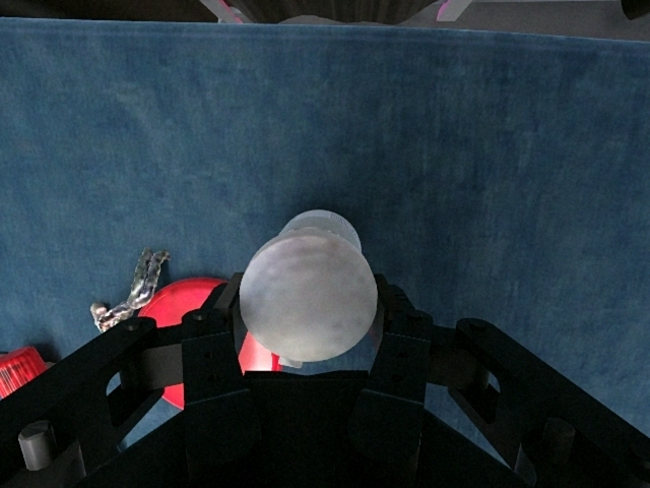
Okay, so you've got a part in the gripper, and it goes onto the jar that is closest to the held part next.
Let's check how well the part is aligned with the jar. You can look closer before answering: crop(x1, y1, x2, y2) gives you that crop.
crop(220, 170, 430, 380)
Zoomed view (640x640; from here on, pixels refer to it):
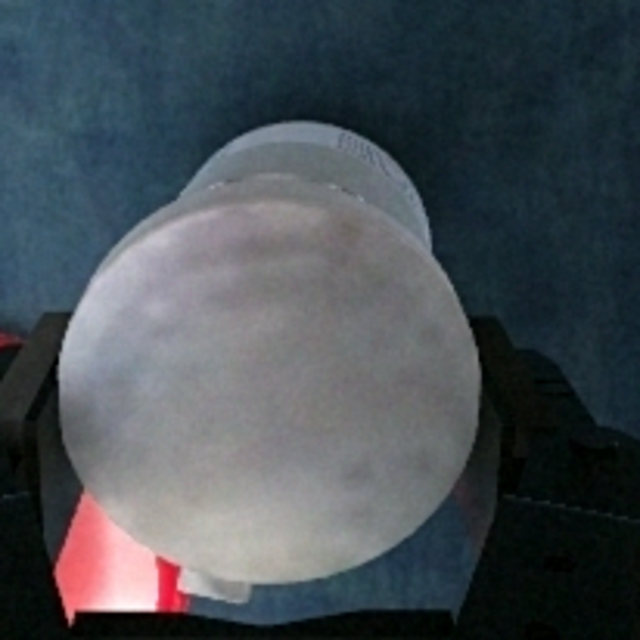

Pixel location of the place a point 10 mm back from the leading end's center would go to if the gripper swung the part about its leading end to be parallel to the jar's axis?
(261, 403)

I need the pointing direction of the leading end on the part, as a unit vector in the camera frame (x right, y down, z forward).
[-0.03, -0.29, 0.96]

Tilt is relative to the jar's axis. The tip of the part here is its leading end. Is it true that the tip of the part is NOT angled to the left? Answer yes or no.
no

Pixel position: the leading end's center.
(271, 369)

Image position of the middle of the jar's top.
(278, 324)

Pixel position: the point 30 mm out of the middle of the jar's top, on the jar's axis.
(252, 410)

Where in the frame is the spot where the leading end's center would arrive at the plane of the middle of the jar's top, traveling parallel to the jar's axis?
(290, 302)

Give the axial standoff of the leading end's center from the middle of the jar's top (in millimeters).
25 mm

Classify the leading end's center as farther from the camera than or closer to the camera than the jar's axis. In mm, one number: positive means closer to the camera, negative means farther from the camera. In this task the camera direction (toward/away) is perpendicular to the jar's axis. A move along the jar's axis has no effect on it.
4

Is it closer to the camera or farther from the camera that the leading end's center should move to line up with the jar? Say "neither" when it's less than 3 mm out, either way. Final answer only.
Farther
